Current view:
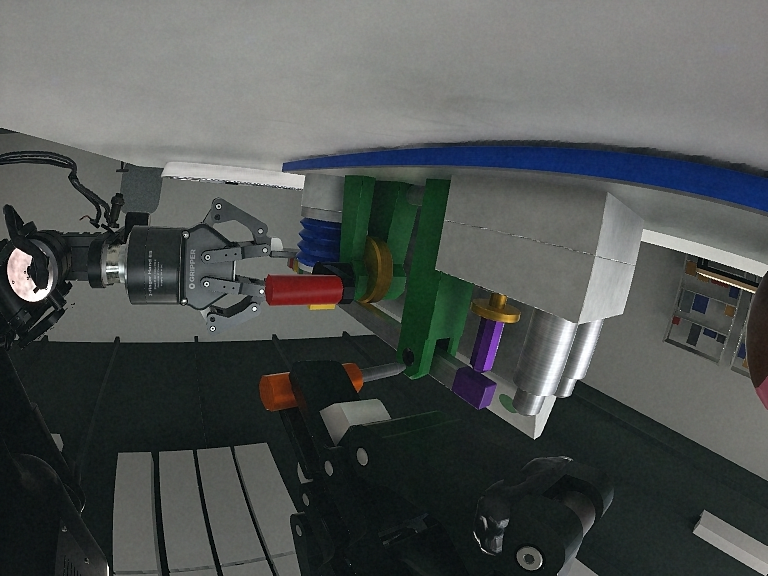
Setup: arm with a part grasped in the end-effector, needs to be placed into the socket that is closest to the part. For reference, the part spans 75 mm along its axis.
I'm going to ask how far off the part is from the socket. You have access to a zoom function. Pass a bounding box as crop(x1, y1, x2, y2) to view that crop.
crop(330, 310, 460, 440)
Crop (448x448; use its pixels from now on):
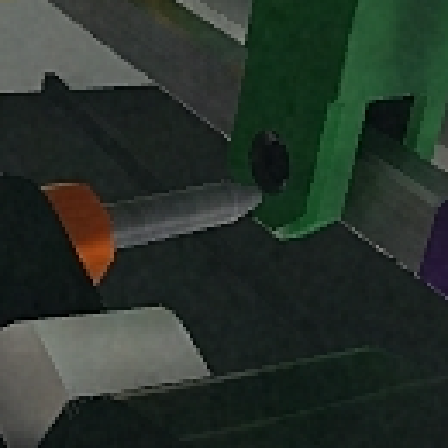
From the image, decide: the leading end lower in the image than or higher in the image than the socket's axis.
lower
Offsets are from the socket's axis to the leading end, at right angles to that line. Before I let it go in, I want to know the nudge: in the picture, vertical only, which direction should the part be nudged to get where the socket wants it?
Up
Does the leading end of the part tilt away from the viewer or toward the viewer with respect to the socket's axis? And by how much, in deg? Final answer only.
away, 9 degrees
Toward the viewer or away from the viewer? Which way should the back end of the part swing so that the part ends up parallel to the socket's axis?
away
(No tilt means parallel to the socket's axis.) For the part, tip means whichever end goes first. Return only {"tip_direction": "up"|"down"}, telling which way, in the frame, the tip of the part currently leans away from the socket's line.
{"tip_direction": "up"}
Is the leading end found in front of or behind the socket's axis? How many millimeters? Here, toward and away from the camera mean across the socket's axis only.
in front, 10.9 mm
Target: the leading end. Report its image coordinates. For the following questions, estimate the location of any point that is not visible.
[254, 195]
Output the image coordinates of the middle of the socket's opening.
[269, 162]
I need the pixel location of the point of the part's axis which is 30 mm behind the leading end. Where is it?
[98, 229]
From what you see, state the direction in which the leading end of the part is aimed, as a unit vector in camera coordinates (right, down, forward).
[0.71, 0.01, 0.70]
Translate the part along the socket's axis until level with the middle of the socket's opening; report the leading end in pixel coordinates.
[317, 184]
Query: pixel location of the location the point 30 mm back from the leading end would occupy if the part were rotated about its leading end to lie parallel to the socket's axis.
[76, 224]
